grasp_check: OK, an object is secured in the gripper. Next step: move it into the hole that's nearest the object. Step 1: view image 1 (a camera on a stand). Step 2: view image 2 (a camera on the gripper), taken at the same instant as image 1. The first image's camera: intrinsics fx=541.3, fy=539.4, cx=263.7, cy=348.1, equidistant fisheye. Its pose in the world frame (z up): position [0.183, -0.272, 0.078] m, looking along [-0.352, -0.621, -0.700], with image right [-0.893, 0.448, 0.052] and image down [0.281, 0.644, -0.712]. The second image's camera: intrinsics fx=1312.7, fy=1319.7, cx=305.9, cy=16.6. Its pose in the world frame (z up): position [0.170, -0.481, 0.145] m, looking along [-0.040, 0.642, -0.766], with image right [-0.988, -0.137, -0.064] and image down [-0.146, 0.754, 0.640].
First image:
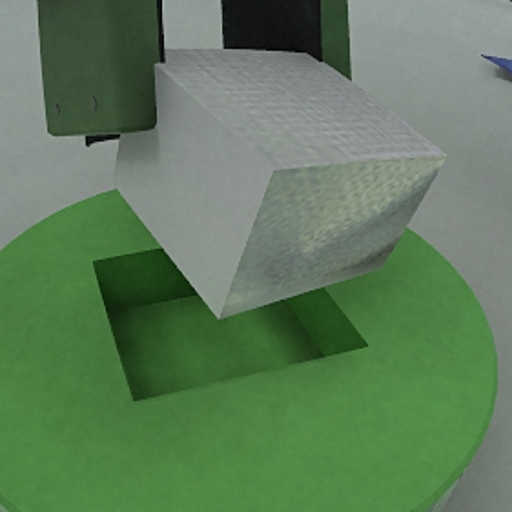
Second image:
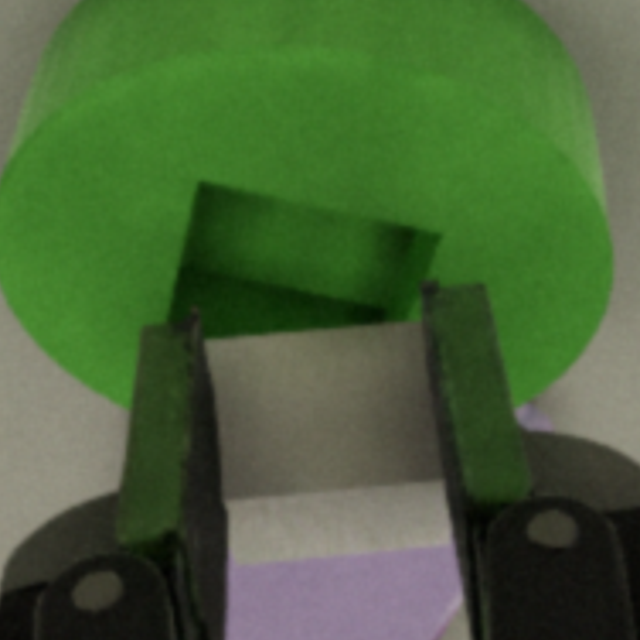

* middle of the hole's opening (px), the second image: [297, 283]
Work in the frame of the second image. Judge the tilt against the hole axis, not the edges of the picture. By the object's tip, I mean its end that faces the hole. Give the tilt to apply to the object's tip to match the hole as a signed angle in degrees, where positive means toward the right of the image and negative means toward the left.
+9°
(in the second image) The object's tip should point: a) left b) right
b
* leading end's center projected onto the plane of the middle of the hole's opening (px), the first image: [246, 296]
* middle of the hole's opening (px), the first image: [217, 298]
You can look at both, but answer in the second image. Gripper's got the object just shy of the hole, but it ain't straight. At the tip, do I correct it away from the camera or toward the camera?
Away
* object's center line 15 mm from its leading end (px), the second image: [332, 483]
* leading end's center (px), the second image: [321, 371]
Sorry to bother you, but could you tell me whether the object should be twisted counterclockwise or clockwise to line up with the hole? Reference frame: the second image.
Clockwise
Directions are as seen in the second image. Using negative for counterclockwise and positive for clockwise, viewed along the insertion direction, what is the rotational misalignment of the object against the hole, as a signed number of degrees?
-16°
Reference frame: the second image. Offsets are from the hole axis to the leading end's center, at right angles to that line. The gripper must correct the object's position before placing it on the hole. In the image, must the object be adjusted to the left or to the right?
To the left
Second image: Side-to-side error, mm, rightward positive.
4.2 mm
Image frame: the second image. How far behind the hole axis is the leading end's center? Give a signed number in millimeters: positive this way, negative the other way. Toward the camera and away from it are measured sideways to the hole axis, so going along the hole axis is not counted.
1.7
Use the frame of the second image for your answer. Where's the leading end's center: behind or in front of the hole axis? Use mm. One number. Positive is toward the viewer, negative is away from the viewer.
-1.7
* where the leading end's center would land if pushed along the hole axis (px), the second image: [326, 293]
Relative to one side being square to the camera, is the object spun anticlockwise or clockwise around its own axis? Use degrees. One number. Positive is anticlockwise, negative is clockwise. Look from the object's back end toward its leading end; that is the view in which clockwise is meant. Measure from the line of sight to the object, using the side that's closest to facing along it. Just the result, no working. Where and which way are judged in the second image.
-1
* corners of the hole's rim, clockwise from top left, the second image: [199, 180], [451, 235], [383, 373], [156, 326]
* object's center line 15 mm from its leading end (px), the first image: [283, 135]
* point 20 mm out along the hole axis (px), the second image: [287, 404]
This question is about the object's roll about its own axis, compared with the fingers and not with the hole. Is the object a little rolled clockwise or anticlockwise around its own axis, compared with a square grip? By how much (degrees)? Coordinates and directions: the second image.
3° clockwise
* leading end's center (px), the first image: [249, 224]
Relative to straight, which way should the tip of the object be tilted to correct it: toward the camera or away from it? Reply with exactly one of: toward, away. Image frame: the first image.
toward
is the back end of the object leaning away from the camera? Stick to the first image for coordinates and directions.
no
